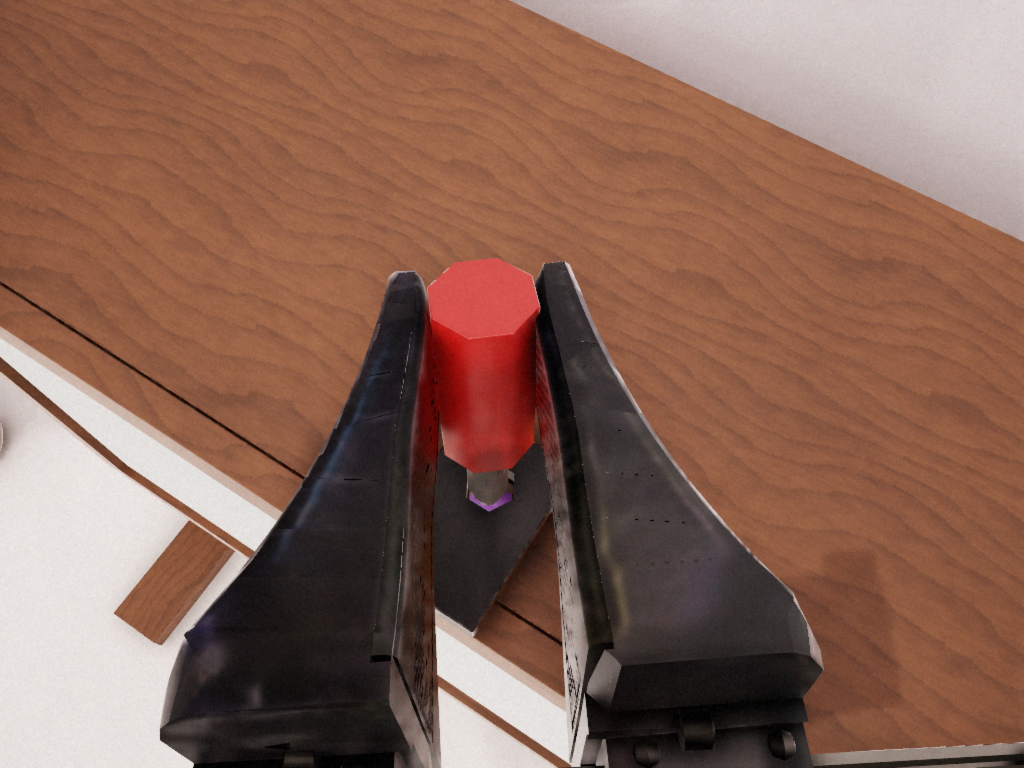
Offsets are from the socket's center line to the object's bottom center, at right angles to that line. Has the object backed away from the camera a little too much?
No
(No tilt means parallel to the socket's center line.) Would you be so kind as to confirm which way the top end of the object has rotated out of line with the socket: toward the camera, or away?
Away
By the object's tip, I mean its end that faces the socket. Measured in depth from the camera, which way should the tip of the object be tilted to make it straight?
Away from the camera
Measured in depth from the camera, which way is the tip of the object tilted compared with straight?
Toward the camera
